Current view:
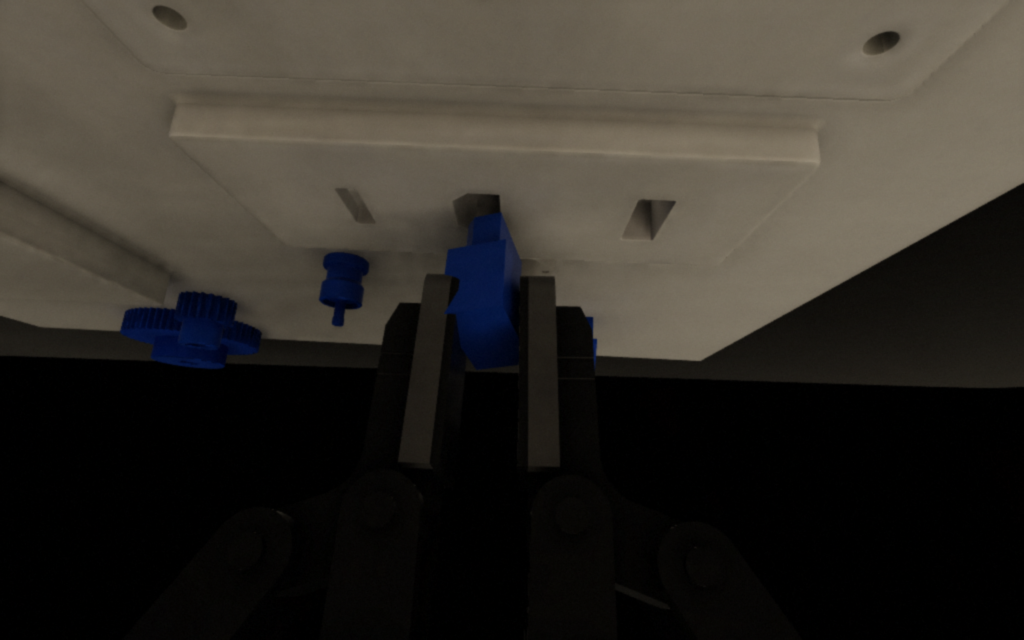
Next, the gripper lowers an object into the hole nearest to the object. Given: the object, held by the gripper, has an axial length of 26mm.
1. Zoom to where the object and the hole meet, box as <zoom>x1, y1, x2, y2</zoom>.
<zoom>310, 140, 610, 440</zoom>
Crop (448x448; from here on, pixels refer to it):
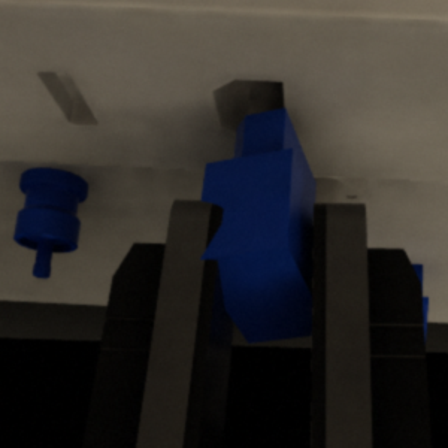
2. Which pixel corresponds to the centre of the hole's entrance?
(250, 112)
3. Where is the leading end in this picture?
(276, 152)
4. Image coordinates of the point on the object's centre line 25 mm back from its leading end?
(266, 291)
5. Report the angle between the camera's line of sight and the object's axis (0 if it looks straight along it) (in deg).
46 degrees
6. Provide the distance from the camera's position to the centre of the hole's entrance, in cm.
11.7 cm
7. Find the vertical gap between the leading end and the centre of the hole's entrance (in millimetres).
5.5 mm
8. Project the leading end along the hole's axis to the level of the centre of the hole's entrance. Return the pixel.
(278, 119)
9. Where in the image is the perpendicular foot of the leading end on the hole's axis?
(248, 145)
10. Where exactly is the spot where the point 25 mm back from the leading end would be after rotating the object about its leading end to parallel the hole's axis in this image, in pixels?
(264, 315)
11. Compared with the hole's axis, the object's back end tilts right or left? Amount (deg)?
0 degrees
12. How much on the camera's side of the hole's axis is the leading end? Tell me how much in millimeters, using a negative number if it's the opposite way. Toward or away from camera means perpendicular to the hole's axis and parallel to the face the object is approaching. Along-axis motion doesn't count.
-1.4
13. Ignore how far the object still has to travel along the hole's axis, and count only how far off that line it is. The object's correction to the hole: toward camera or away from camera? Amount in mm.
Toward camera, 1.4 mm.
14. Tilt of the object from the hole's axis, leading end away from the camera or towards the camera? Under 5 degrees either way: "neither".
away
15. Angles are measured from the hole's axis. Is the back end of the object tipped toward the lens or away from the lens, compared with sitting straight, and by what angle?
Toward the lens, 20°
